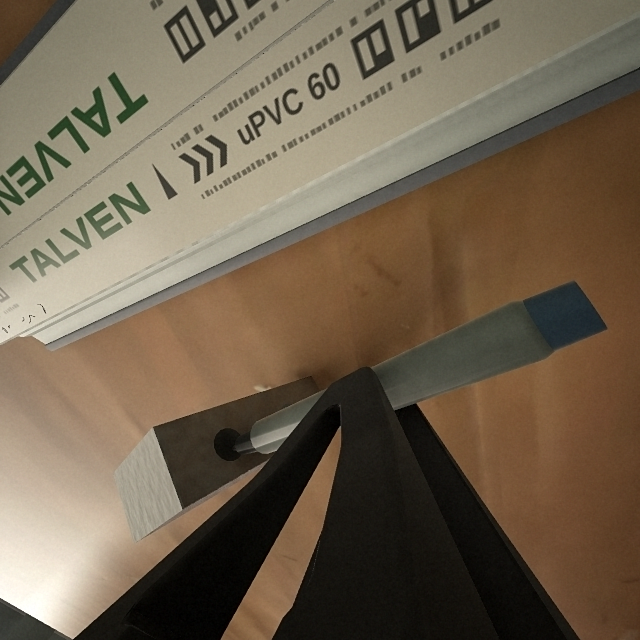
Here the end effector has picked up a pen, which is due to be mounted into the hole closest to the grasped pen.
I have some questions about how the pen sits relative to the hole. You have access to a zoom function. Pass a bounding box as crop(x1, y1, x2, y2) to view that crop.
crop(180, 370, 310, 500)
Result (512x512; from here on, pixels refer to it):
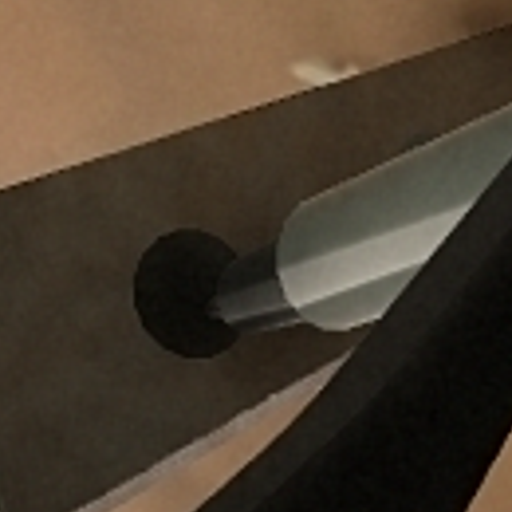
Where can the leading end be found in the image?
(211, 309)
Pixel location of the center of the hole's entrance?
(194, 291)
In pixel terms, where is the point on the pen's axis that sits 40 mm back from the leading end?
(430, 220)
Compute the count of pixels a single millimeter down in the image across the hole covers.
8.8
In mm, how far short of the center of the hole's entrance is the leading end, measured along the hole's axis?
1.5 mm
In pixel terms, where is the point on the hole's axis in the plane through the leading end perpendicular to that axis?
(200, 286)
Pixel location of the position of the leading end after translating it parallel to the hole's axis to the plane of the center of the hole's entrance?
(205, 314)
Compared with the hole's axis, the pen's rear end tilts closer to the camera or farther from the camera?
Closer
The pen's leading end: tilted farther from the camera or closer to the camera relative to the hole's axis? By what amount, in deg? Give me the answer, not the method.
Farther, 5°
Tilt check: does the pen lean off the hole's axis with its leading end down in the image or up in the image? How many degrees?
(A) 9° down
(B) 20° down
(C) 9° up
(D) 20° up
C
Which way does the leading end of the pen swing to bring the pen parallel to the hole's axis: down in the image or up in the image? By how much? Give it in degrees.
Down, 9°
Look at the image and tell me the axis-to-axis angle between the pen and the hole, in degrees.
10°
